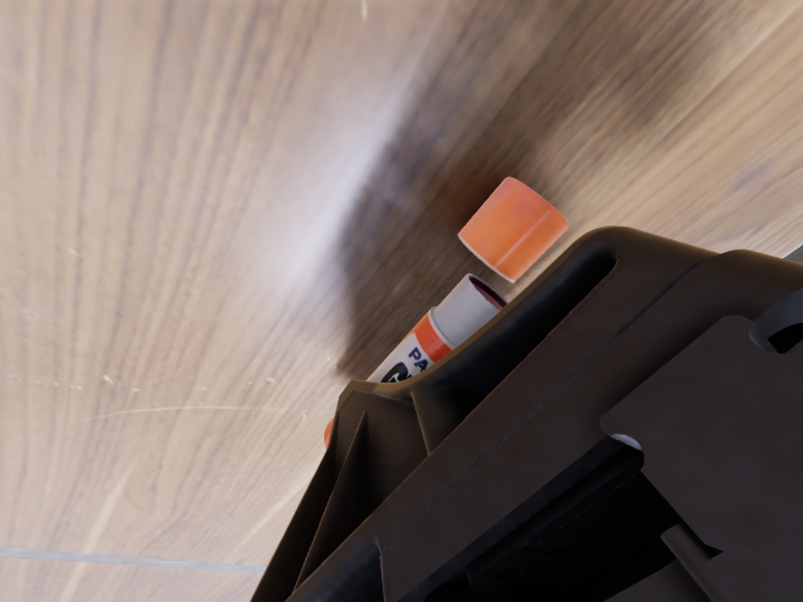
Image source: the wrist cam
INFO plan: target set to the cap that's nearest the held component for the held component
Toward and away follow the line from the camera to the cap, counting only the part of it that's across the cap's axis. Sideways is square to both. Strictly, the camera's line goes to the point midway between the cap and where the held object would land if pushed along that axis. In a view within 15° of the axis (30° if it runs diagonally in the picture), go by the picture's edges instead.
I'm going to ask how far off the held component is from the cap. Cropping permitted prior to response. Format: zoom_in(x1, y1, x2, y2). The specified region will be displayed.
zoom_in(370, 170, 620, 420)
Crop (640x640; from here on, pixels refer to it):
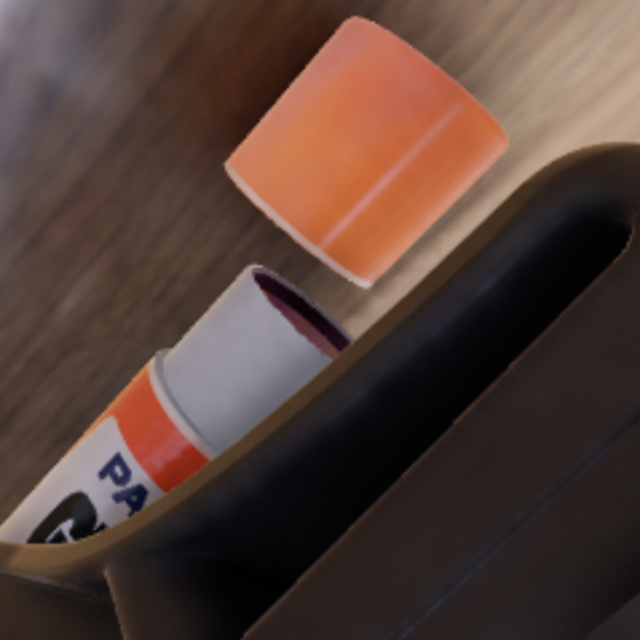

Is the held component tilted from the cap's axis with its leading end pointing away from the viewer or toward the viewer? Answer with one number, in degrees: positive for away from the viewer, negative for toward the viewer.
0

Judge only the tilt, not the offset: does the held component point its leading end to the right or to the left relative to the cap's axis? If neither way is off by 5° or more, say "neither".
neither

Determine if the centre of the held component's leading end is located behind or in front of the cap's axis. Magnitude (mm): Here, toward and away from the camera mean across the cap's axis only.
Unclear from this view: probably between 14.0 mm in front and 2.0 mm in front. I'd look again from closer, or from another side.
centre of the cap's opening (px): (295, 224)
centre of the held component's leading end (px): (317, 324)
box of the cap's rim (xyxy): [228, 168, 362, 283]
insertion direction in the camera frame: [0.59, -0.70, -0.40]
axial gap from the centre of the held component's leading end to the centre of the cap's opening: 6.5 mm
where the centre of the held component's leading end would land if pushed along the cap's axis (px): (353, 288)
